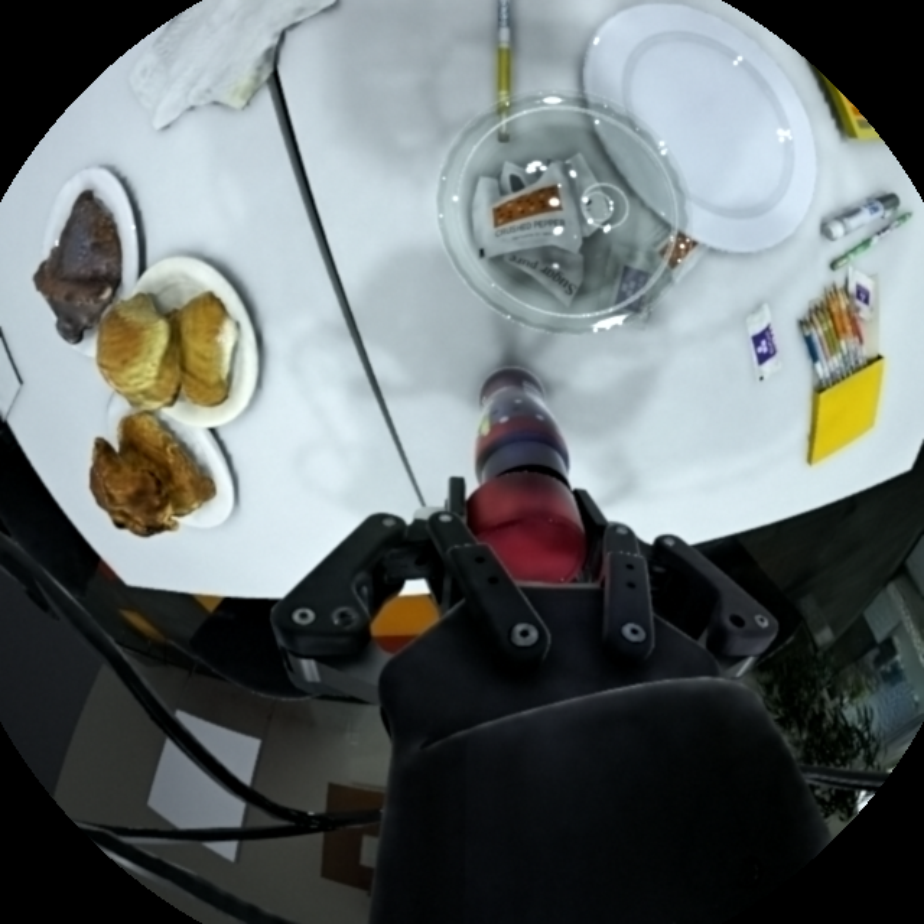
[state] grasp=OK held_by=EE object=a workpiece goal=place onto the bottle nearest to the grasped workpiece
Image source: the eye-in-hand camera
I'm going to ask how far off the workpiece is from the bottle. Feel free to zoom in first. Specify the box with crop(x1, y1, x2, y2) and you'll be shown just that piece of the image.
crop(400, 430, 610, 640)
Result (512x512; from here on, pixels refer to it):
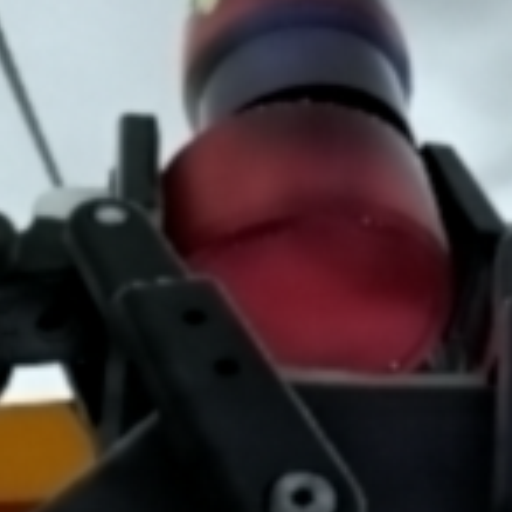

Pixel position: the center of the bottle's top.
(309, 172)

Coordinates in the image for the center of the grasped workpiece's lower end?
(288, 215)

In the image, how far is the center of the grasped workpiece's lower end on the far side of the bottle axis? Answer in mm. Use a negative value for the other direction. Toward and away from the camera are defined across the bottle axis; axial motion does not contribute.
2

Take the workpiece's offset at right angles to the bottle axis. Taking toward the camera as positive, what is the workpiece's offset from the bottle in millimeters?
-2 mm

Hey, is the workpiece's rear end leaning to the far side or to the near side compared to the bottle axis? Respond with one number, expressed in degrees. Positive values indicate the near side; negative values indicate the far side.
3

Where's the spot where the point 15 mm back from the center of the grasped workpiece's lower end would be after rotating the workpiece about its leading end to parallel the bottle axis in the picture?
(295, 276)

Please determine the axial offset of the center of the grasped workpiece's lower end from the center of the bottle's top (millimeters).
8

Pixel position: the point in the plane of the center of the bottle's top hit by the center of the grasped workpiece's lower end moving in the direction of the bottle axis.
(285, 183)
